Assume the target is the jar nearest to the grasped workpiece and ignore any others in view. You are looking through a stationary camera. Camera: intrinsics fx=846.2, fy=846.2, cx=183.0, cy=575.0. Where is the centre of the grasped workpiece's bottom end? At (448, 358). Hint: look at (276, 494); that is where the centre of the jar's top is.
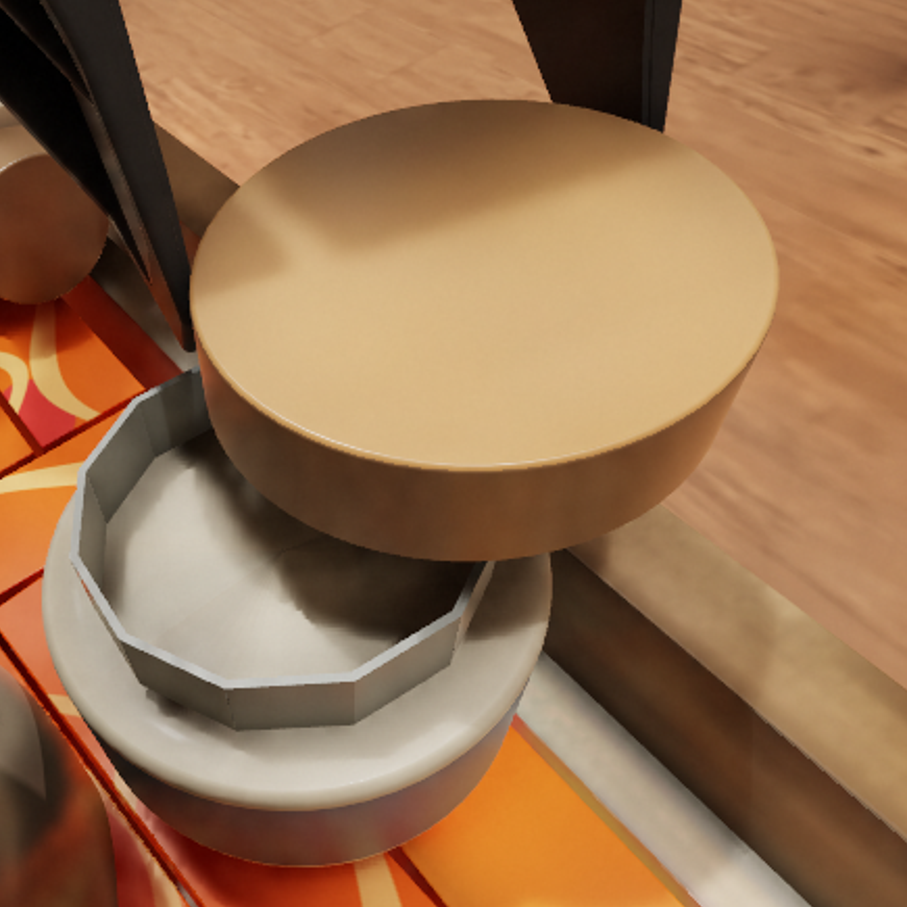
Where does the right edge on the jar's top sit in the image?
(504, 495)
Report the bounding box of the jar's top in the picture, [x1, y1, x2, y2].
[69, 345, 500, 686]
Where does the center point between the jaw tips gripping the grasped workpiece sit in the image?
(422, 265)
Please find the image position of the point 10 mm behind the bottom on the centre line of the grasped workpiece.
(455, 306)
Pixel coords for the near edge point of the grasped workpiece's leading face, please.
(459, 564)
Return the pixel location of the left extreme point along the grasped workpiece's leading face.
(206, 365)
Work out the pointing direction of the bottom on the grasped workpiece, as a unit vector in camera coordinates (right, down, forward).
[0.16, 0.53, 0.83]
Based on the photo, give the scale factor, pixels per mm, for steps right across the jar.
6.2
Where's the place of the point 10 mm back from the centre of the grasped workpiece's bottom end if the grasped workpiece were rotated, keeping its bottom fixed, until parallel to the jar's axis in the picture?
(455, 306)
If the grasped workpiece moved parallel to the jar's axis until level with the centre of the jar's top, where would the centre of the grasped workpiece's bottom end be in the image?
(442, 406)
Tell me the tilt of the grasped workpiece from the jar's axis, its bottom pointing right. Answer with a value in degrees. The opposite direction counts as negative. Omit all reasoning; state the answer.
0
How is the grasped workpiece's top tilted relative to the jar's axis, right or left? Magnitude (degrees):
0 deg
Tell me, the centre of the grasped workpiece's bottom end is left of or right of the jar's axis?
right
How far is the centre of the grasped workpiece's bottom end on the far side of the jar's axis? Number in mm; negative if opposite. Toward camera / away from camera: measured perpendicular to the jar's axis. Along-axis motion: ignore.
19
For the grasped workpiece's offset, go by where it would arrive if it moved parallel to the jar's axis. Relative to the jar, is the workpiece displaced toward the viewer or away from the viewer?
Away from the viewer
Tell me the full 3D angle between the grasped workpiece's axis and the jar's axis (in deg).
0
